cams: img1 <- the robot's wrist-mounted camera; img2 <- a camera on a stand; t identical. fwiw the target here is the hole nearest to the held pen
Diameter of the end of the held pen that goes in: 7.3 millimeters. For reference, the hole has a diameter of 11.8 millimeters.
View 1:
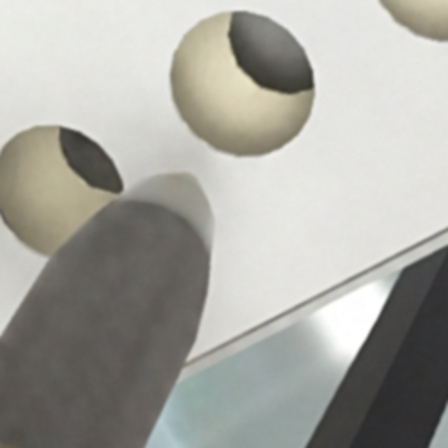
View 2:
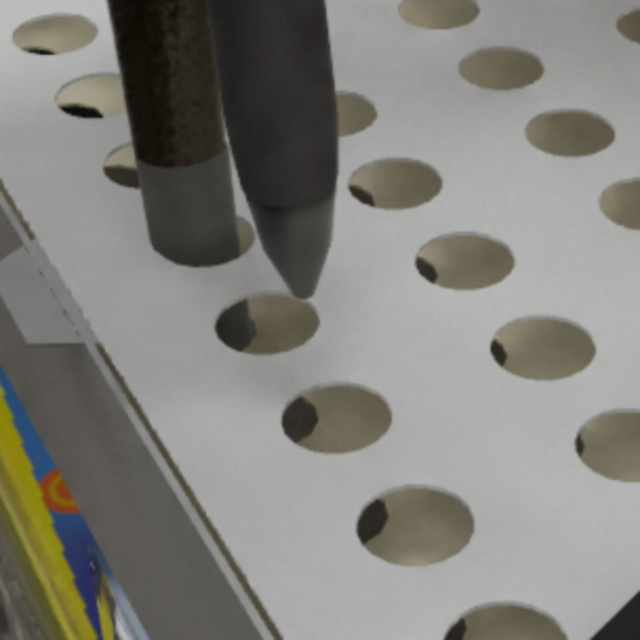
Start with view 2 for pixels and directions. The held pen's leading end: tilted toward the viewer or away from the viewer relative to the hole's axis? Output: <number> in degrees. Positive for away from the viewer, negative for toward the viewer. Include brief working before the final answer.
Leading end at (303, 291)
20 mm back along its center line: (283, 134)
If it were straight, that would be at (293, 124)
The difference has a component of 8.8 px toward the viewer
At about 5.55 px/mm, that's 8.8 / 5.55 = 1.6 mm
Its back end leans asin(1.6 / 20) = 5° that way, so its leading end points away from the viewer
Final answer: 5

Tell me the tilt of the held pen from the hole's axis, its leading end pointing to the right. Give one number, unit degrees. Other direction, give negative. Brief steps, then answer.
Leading end at (303, 291)
20 mm back along its center line: (283, 134)
If it were straight, that would be at (293, 124)
The difference has a component of 10.1 px to the left
At about 10.53 px/mm, that's 10.1 / 10.53 = 1.0 mm
Its back end leans asin(1.0 / 20) = 3° that way, so its leading end points to the right
Final answer: 3

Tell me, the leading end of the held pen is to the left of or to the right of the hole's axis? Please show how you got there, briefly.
Leading end at (303, 291), hole at (336, 417)
Gap along the axis ≈ 16.9 mm
Pushed straight in, it lands at (311, 417)
Its miss has a component of 24.8 px to the left
Scale that way ≈ 9.38 px/mm
Offset = 24.8 / 9.38 = 2.6 mm
Final answer: Left

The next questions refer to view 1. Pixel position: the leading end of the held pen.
(184, 186)

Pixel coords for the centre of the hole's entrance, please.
(241, 85)

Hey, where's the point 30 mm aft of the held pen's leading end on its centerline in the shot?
(85, 365)

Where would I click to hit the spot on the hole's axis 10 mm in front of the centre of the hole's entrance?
(206, 123)

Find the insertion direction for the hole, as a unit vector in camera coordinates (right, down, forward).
[0.33, -0.41, 0.85]

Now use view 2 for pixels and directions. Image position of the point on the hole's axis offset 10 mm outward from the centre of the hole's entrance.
(332, 344)

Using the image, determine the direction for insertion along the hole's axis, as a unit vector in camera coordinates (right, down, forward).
[-0.02, 0.80, 0.59]

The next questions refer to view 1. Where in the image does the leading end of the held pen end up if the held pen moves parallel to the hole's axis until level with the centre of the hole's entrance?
(245, 118)

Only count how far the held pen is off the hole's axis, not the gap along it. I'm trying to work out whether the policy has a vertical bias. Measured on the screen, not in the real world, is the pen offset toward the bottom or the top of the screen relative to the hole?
Bottom

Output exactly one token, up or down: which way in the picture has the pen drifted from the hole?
down
